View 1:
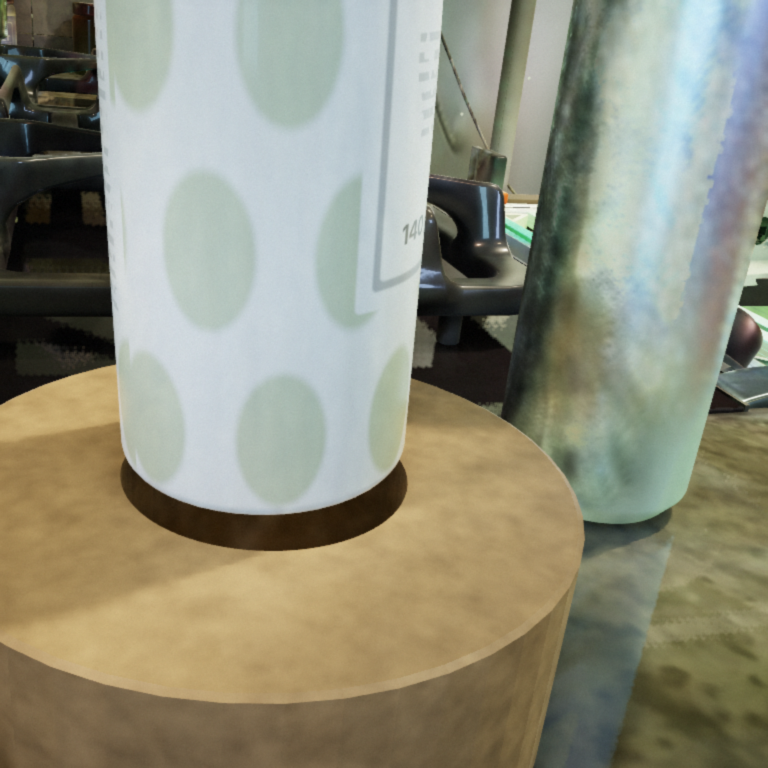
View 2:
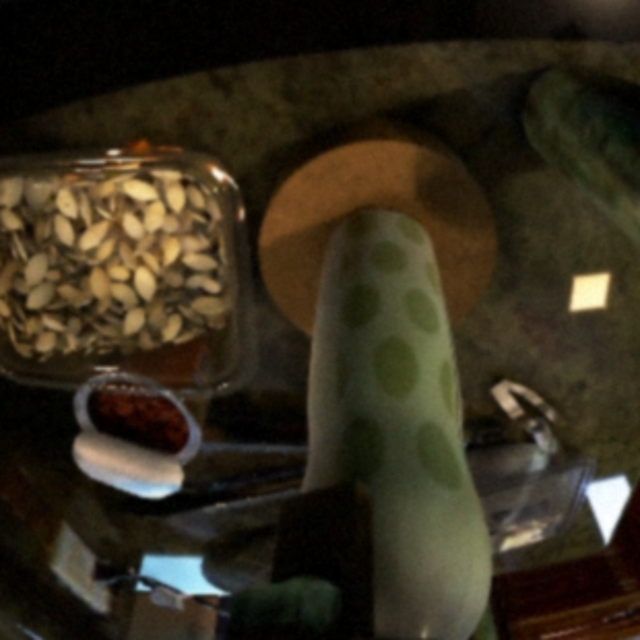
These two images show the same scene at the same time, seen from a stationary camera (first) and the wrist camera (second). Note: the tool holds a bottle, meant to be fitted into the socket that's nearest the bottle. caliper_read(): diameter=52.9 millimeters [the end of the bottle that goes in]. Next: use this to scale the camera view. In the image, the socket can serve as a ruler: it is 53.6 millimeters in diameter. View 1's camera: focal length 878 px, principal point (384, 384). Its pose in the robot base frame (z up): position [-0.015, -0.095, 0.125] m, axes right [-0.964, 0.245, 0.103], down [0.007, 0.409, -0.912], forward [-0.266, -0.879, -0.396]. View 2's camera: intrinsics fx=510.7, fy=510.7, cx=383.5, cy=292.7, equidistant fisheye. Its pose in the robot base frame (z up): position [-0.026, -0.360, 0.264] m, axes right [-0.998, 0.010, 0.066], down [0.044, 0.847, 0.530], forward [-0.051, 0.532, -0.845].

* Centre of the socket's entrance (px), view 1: (267, 469)
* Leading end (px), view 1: (266, 442)
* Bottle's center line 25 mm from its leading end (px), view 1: (267, 321)
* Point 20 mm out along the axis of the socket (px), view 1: (273, 372)
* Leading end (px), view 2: (379, 256)
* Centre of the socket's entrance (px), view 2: (379, 258)
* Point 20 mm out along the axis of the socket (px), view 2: (381, 278)
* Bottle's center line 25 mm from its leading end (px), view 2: (380, 284)
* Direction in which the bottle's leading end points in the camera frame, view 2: [-0.02, -0.56, 0.83]
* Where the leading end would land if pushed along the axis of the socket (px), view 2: (378, 252)
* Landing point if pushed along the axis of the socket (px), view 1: (265, 461)

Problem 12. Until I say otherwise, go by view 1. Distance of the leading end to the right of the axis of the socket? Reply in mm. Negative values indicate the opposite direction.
-0.6

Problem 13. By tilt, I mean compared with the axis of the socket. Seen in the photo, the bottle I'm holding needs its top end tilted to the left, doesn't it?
No

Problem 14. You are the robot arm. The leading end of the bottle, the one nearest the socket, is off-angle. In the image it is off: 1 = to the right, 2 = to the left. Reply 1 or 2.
1

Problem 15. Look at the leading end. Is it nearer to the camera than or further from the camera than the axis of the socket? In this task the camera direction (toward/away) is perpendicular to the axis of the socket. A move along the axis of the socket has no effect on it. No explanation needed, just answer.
Further

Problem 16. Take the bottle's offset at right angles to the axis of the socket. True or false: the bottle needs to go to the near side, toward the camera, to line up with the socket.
True

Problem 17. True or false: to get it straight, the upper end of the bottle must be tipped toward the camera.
False

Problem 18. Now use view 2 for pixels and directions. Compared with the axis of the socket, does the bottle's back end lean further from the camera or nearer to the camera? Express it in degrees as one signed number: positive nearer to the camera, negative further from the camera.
-2

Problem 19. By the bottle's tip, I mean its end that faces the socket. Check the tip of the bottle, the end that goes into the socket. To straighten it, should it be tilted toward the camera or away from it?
Away from it
